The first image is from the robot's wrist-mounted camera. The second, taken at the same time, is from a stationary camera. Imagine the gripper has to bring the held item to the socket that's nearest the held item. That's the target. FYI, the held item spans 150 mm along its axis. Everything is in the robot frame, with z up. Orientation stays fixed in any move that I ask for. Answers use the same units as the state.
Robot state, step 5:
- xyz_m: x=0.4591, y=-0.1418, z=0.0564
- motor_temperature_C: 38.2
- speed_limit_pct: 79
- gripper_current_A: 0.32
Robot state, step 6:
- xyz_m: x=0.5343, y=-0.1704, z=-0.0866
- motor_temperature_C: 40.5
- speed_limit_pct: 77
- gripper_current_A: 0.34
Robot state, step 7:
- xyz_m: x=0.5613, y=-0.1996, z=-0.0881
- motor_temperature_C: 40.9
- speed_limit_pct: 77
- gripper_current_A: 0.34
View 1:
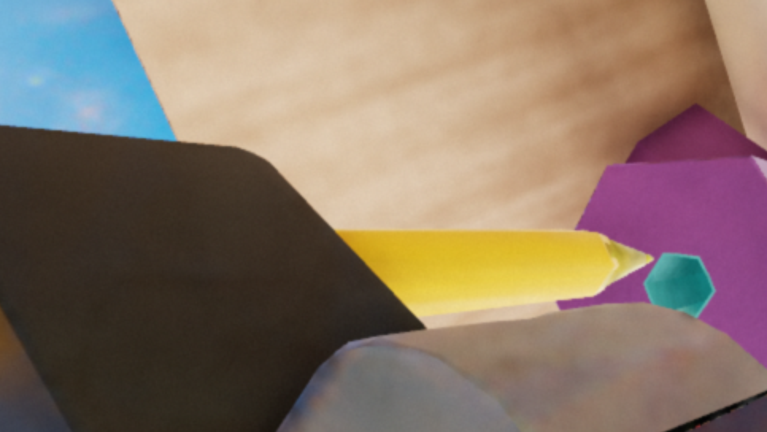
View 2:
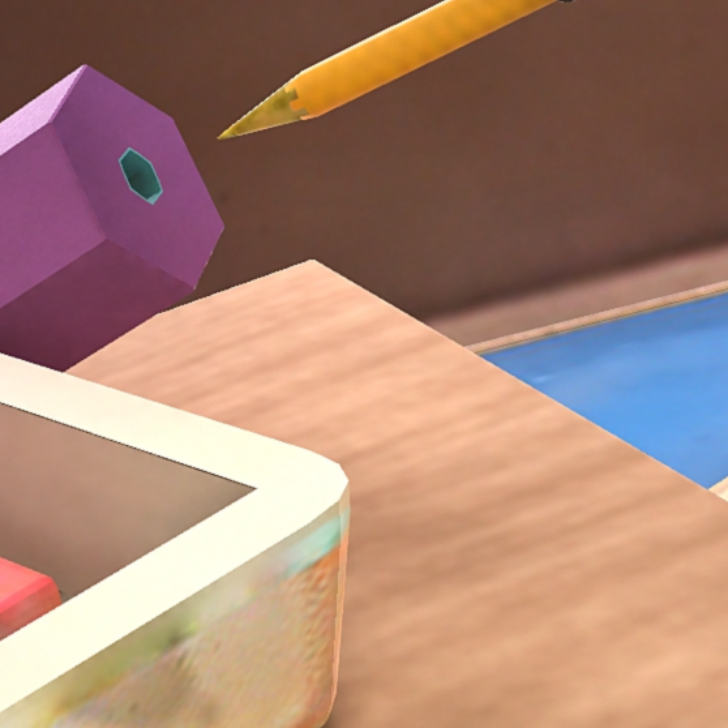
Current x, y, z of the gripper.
x=0.5613, y=-0.1996, z=-0.0881

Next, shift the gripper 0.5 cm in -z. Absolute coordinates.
x=0.5613, y=-0.1996, z=-0.0931

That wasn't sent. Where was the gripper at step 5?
x=0.4591, y=-0.1418, z=0.0564
